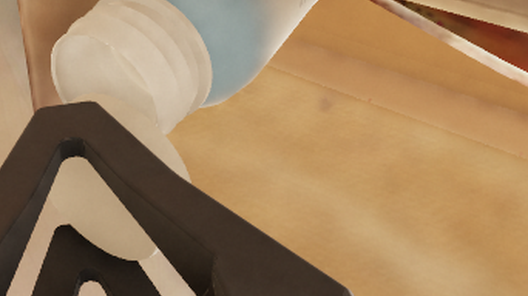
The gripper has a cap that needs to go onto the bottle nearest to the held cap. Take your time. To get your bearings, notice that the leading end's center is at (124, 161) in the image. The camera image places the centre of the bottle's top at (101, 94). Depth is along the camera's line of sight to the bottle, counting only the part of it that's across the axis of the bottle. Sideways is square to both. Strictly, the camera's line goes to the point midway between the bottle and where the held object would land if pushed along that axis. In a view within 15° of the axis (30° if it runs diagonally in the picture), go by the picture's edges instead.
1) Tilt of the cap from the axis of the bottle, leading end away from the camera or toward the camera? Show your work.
Leading end at (124, 161)
10 mm back along its center line: (99, 185)
If it were straight, that would be at (100, 185)
The difference has a component of 0.6 px away from the camera
At about 2.09 px/mm, that's 0.6 / 2.09 = 0.3 mm
Its tail end leans asin(0.3 / 10) = 2° that way, so its leading end points toward the camera
So: toward
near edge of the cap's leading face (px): (162, 131)
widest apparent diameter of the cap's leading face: 164 px
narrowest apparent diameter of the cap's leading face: 86 px
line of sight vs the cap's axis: 58 degrees
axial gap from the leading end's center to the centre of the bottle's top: 2.2 mm
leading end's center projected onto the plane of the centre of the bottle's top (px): (129, 156)
